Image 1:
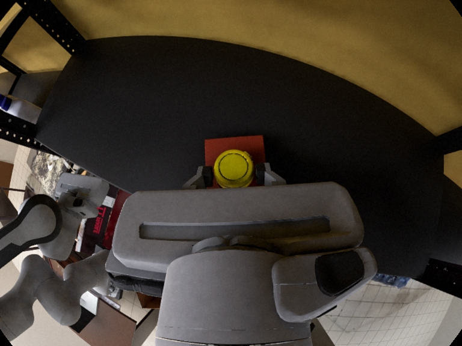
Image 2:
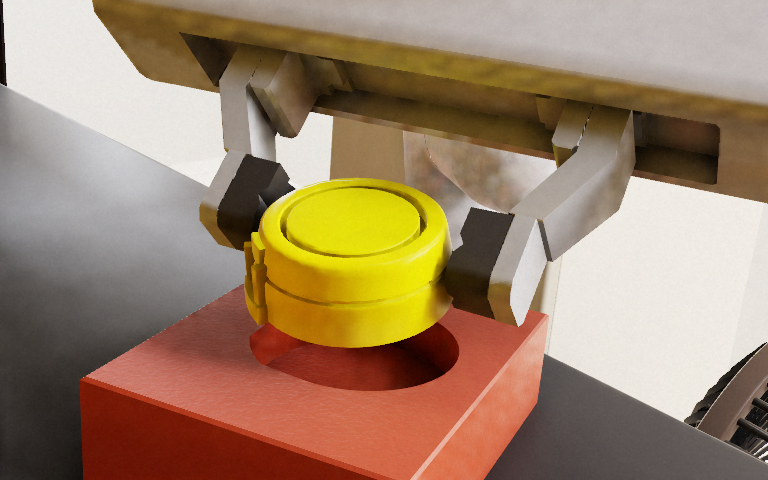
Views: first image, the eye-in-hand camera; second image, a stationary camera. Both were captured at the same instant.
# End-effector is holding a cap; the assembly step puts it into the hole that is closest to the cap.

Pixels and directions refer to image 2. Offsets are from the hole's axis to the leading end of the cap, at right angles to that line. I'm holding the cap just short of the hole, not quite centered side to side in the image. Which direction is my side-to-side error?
Leftward.

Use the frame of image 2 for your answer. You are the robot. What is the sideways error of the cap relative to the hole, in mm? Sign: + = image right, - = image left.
-2 mm

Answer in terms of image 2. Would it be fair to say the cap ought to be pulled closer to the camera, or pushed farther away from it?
pulled

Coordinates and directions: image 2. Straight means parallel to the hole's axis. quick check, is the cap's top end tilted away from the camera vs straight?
no

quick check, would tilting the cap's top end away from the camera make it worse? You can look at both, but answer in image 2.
no

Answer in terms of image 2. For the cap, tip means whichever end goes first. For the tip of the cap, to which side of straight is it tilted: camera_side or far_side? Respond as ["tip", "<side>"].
["tip", "far_side"]

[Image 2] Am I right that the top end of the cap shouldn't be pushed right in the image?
No
